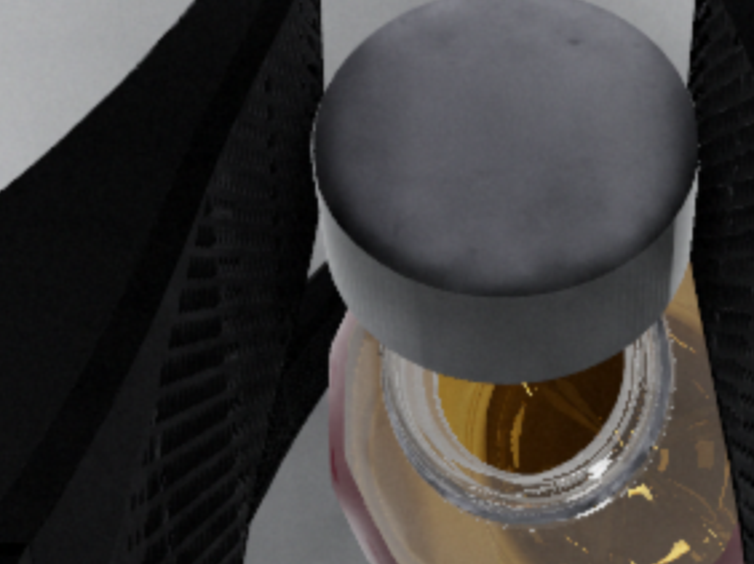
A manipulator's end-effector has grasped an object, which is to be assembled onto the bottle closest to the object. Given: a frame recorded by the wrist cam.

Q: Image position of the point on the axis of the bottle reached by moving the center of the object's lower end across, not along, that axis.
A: (475, 314)
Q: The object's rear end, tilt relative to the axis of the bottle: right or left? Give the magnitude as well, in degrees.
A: right, 5 deg
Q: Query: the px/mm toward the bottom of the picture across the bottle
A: 11.1
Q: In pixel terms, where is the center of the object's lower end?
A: (508, 219)
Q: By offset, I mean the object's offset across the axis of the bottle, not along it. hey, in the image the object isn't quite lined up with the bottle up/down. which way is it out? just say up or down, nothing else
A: up
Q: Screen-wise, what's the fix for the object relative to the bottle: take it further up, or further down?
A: Take it further down on the screen.
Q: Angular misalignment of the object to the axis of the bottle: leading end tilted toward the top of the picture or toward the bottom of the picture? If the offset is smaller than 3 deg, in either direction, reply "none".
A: down
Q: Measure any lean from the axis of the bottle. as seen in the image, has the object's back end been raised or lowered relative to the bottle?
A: it's been raised.
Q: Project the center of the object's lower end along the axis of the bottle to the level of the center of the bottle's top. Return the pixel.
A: (539, 266)
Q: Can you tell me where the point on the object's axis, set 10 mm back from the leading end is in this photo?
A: (505, 139)
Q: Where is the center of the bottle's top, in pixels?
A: (511, 347)
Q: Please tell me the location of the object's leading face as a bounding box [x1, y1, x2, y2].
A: [326, 81, 692, 386]
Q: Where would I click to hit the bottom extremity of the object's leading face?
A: (506, 386)
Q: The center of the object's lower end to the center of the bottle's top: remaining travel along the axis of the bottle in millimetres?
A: Can't tell exactly from nearly end-on: roughly 21 to 37 mm. A side view would help.
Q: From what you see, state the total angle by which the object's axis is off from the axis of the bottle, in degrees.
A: 27 deg
